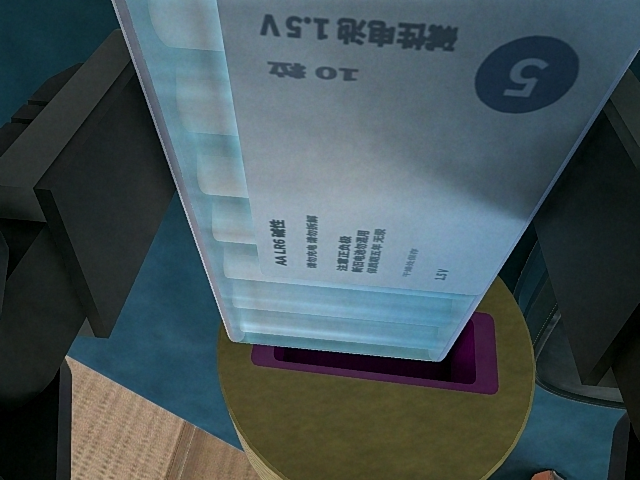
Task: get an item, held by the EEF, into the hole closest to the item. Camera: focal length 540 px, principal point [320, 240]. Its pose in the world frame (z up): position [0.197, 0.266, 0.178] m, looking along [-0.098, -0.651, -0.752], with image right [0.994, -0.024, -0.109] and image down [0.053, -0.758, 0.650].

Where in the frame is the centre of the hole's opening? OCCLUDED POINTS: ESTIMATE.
[375, 338]
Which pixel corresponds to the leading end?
[337, 325]
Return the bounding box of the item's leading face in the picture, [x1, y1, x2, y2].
[229, 288, 442, 363]
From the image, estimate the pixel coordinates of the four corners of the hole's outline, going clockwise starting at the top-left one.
[283, 295], [473, 318], [476, 385], [272, 360]
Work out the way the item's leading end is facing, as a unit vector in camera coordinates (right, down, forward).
[-0.01, 0.51, 0.86]
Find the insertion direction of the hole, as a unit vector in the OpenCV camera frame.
[-0.02, 0.56, 0.83]
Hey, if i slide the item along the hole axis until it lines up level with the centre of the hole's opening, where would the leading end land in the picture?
[333, 358]
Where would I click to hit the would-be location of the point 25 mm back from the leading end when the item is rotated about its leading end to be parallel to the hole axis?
[343, 275]
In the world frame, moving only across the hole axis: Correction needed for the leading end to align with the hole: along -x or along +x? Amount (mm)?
11.9 mm +x
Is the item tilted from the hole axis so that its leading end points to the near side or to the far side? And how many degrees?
3.4 deg to the far side
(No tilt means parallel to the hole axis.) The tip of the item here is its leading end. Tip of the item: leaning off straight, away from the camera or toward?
Away
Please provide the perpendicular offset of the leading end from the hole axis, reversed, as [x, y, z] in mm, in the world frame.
[11.9, 1.1, -7.5]
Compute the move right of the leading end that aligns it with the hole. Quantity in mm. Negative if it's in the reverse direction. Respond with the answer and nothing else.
11.0
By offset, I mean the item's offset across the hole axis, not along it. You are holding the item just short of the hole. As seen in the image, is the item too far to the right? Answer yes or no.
No
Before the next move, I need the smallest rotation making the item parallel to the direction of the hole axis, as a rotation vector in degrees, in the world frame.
[-3, 0, 0]
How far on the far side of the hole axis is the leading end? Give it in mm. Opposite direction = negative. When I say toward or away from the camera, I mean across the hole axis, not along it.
-8.8
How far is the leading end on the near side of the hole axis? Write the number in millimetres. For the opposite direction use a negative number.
8.8
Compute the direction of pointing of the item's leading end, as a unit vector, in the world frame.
[-0.07, -0.95, -0.31]
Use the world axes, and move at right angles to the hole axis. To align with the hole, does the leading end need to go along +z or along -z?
-z
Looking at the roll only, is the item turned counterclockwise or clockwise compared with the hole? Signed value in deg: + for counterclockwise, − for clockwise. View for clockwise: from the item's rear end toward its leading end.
1.5
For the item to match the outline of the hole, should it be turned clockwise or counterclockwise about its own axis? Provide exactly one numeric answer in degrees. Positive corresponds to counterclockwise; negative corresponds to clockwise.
-1.5
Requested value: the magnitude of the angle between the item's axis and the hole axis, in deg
3.4
